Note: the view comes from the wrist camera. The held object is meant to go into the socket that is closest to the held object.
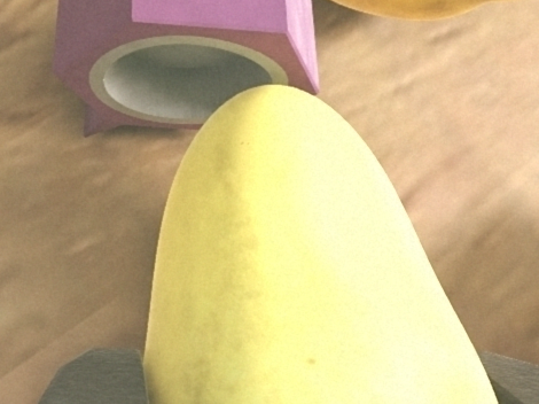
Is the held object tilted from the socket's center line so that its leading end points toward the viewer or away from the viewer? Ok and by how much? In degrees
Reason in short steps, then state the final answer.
If it were straight, the held object would be seen about 65° from end-on
It's seen about 67° from end-on
Its rear end leans 67 - 65 = 2° away from the viewer, so its leading end points toward the viewer
Final answer: 2° toward
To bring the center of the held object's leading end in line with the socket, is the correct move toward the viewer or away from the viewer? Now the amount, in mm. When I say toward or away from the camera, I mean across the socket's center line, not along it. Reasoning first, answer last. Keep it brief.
Leading end at [269, 89], socket at [186, 84]
Gap along the axis ≈ 2.6 mm
Pushed straight in, it lands at [269, 78]
Its miss has a component of 3.8 px toward the viewer
Scale that way ≈ 2.05 px/mm
Offset = 3.8 / 2.05 = 1.9 mm
Final answer: 1.9 mm away
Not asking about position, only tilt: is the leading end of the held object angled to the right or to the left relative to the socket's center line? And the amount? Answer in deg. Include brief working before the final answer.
Leading end at [269, 89]
50 mm back along its center line: [288, 344]
If it were straight, that would be at [284, 343]
The difference has a component of 4.8 px to the right
At about 5.72 px/mm, that's 4.8 / 5.72 = 0.8 mm
Its rear end leans asin(0.8 / 50) = 1° that way, so its leading end points to the left
Final answer: 1° left
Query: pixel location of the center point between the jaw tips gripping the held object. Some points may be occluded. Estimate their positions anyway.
[287, 396]
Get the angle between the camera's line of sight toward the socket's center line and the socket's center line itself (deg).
64
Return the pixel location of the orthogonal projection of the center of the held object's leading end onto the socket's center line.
[186, 95]
